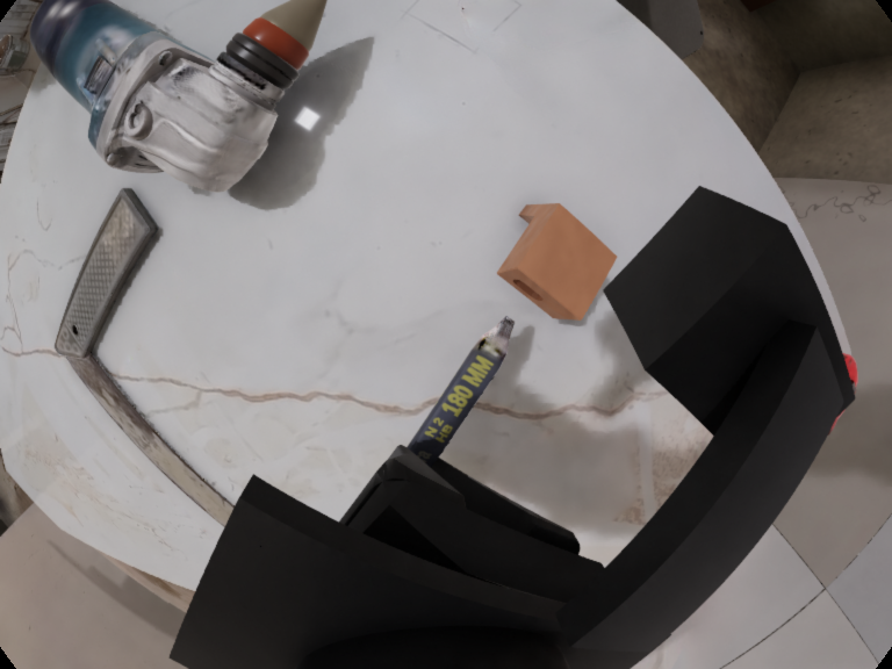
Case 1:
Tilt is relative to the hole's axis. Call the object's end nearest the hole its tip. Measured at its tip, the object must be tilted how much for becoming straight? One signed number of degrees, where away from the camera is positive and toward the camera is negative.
+2°

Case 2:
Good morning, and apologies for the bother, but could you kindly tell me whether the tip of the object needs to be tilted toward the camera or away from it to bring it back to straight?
Away
